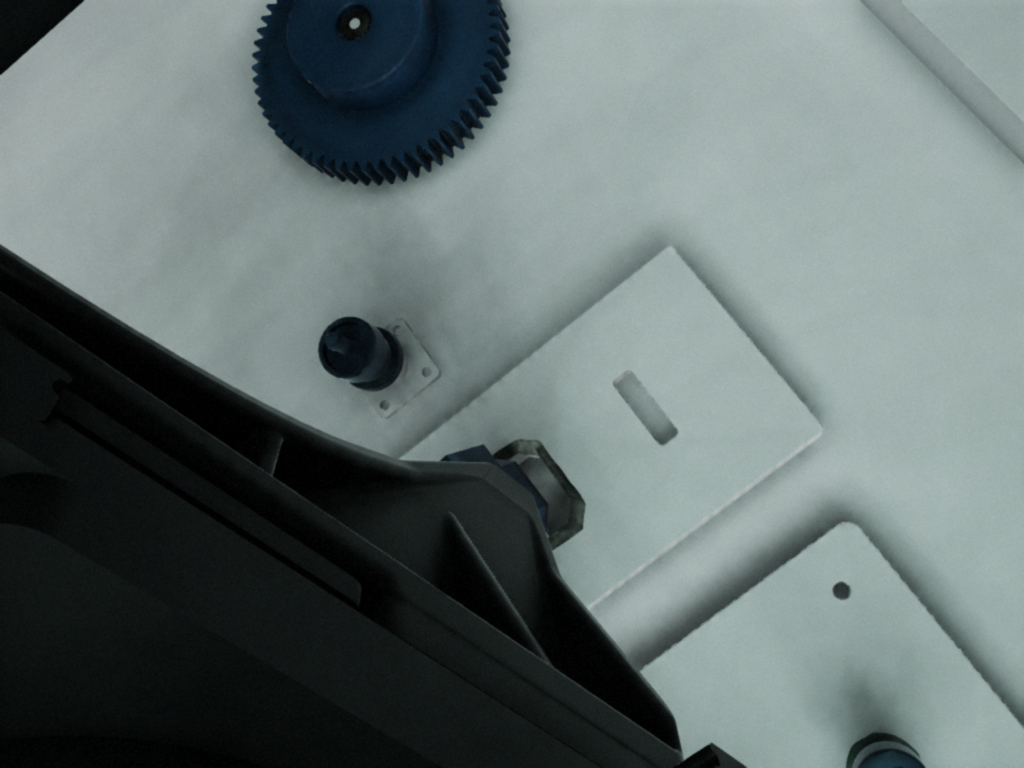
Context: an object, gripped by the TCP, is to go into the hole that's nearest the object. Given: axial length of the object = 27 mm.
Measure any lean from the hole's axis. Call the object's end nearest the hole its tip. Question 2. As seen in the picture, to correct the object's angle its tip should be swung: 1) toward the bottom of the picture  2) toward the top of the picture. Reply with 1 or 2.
1

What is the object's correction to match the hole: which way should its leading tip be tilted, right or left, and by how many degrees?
Left, 8.9 degrees

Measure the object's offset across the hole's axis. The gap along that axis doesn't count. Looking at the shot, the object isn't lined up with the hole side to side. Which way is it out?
Left

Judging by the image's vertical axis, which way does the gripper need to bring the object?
Up

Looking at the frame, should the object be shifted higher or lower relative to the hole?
Higher
